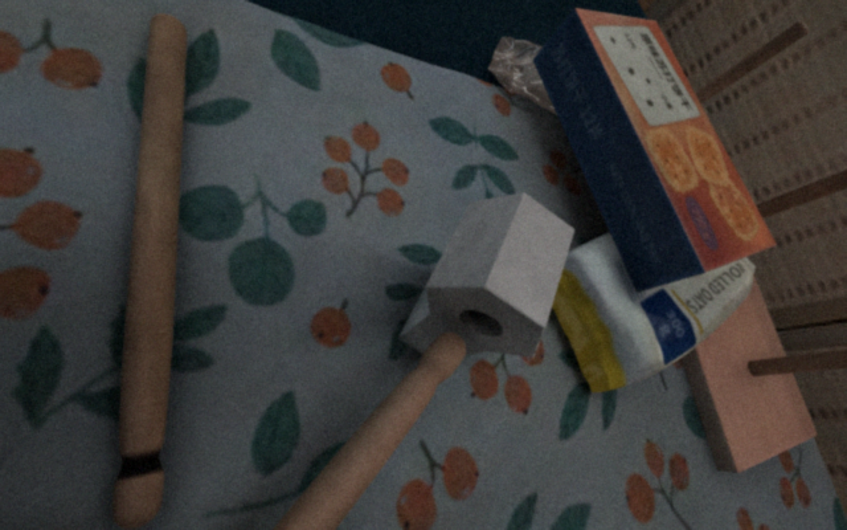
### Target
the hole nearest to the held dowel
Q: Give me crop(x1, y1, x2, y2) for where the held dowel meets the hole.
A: crop(360, 240, 570, 450)
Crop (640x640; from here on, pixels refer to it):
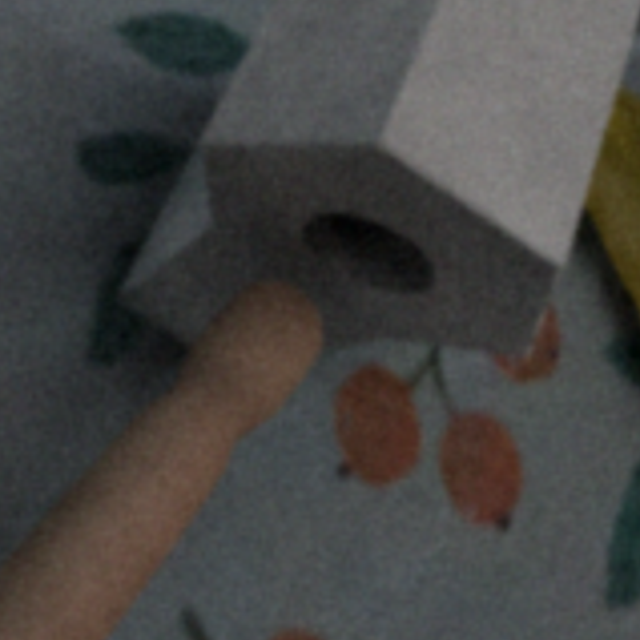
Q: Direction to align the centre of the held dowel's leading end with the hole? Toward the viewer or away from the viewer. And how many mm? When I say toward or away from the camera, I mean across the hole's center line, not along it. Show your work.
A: Leading end at (301, 293), hole at (367, 253)
Gap along the axis ≈ 3.9 mm
Pushed straight in, it lands at (311, 271)
Its miss has a component of 38.1 px away from the viewer
Scale that way ≈ 3.07 px/mm
Offset = 38.1 / 3.07 = 12.4 mm
Final answer: toward, 12.4 mm
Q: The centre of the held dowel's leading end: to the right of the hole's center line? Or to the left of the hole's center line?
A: left
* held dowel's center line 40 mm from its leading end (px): (120, 519)
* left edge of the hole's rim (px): (302, 225)
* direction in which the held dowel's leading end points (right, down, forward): [0.63, -0.65, 0.42]
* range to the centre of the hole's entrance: 16.2 cm
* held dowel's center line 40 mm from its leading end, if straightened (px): (186, 561)
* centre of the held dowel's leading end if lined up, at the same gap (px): (357, 278)
